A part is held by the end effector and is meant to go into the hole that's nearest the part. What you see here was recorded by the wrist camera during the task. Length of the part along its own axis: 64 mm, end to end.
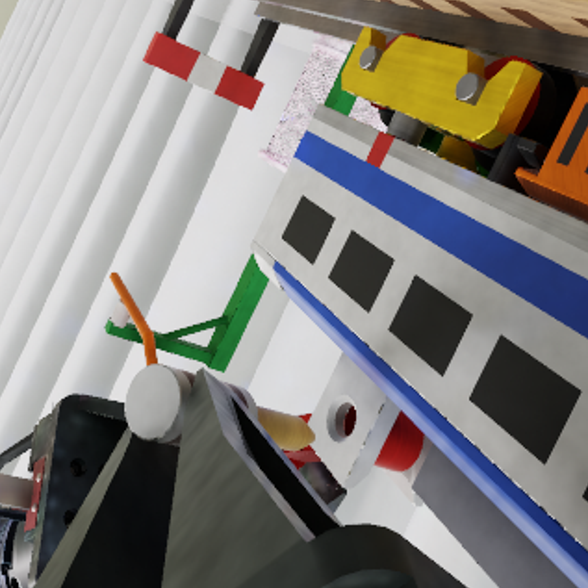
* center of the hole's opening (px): (341, 418)
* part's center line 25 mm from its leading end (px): (256, 424)
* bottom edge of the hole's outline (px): (337, 439)
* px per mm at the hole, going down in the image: 4.1
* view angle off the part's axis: 29°
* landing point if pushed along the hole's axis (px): (337, 445)
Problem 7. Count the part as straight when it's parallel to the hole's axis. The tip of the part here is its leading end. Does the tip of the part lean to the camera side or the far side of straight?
It leans to the far side, by 23°.
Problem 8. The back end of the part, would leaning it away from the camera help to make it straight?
Yes
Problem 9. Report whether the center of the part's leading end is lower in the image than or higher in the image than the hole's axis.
lower
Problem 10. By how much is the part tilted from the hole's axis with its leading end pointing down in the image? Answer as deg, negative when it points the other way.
-1
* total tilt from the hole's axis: 23°
